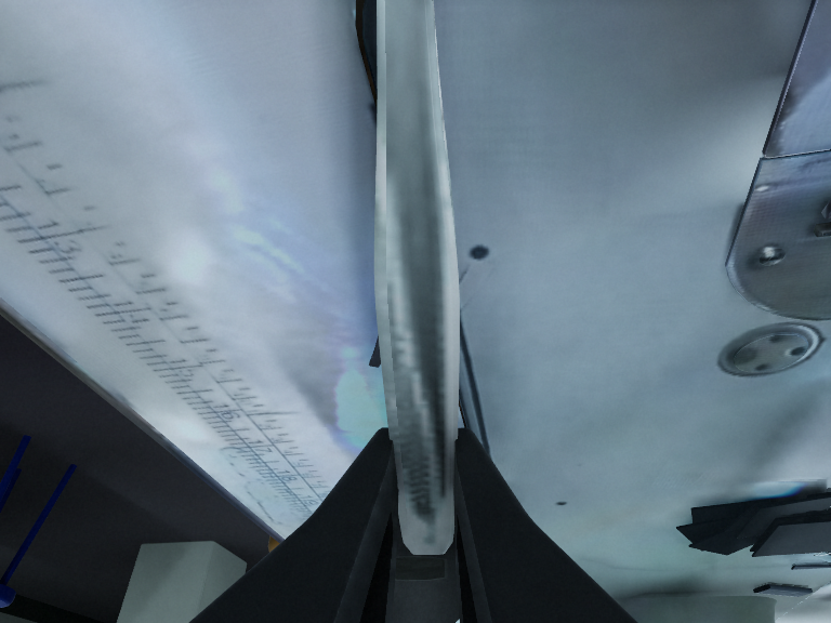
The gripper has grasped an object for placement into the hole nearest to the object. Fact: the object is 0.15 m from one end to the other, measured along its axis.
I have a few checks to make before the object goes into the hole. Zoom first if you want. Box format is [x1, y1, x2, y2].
[350, 403, 570, 623]
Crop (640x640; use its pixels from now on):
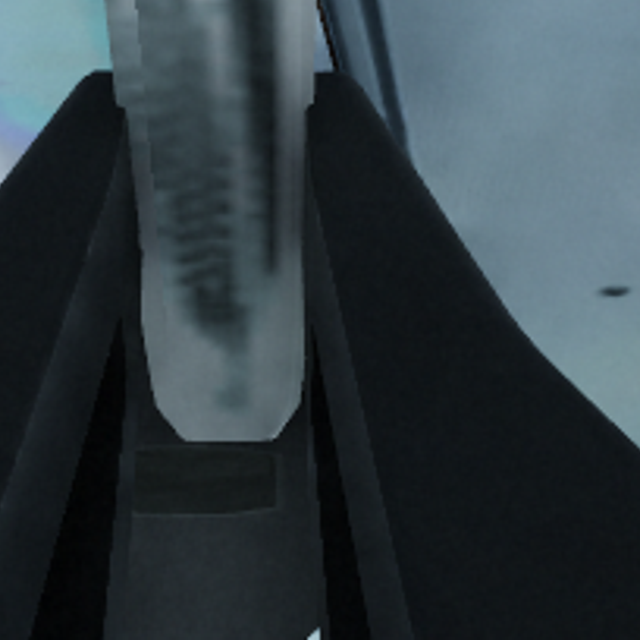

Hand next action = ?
Swing the object's tail end 35° toward the bottom of the picture, pivoting on its leading end. Shift the object 2.8 mm to the left and 5.2 mm toward the bottom of the picture. Then slide it straight in.
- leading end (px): (228,419)
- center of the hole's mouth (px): (194,481)
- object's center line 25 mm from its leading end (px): (223,248)
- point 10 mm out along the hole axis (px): (191,511)
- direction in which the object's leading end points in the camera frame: [0.03, 0.74, 0.67]
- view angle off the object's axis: 25°

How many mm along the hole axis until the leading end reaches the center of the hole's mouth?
Hard to tell when looking along the axis: probably 0 to 12 mm. A side view would settle it.
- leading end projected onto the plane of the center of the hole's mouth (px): (228,410)
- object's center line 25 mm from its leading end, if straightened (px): (227,491)
